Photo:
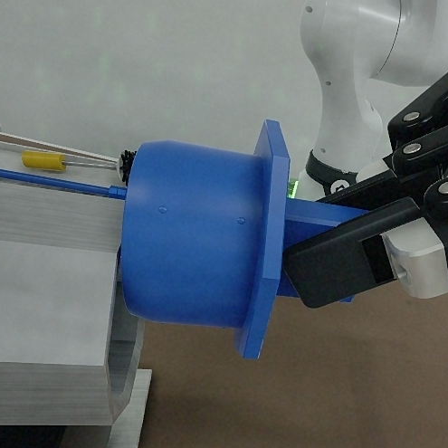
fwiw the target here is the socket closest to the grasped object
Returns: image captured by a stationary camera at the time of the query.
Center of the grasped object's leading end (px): (141, 230)
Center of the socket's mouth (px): (133, 311)
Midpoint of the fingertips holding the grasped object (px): (292, 265)
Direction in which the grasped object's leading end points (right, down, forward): [-0.97, -0.10, -0.21]
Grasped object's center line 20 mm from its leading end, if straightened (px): (216, 240)
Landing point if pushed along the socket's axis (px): (136, 230)
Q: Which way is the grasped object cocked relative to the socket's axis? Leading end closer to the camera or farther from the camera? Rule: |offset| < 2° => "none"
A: none
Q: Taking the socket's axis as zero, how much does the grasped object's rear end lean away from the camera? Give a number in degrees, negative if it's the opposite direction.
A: -1.2
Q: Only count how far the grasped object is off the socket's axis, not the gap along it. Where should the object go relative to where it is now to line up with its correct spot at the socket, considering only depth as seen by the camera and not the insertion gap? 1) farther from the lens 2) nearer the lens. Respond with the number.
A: 1
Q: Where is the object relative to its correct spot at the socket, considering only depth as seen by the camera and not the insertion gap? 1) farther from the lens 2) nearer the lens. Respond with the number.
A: 2
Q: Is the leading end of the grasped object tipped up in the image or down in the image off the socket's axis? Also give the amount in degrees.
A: 0.3° up
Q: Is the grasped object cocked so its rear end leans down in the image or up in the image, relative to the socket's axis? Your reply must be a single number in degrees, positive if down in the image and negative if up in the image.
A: 0.3
